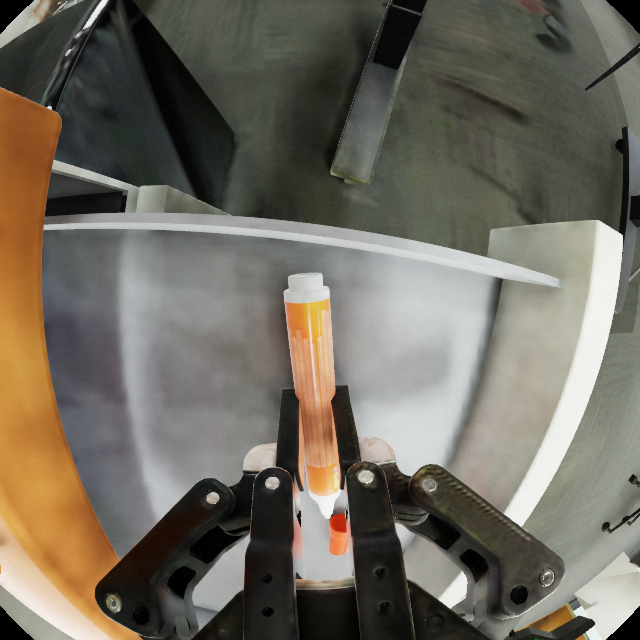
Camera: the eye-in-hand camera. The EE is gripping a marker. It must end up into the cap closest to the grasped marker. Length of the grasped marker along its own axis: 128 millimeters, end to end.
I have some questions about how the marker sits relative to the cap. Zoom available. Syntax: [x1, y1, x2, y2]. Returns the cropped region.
[290, 460, 390, 560]
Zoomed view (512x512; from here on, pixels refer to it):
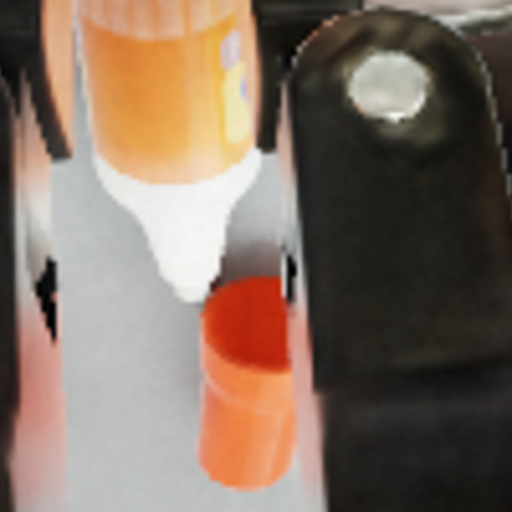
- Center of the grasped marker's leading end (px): (192, 292)
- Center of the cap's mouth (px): (268, 322)
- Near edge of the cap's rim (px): (263, 367)
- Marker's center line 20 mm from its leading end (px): (180, 179)
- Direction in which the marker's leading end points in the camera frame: [0.07, 0.96, 0.27]
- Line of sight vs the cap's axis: 39 deg
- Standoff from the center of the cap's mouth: 1.7 mm
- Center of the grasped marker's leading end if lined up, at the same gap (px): (270, 313)
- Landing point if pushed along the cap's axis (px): (191, 301)
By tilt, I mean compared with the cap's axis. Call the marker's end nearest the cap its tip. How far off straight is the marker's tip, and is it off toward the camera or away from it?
5°, away from the camera
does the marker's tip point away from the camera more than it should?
yes
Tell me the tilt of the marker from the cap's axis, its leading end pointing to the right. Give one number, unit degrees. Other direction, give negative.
+7
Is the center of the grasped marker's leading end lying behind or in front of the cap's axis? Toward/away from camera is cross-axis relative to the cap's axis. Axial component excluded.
Behind
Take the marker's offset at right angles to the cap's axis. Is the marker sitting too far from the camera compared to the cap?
Yes
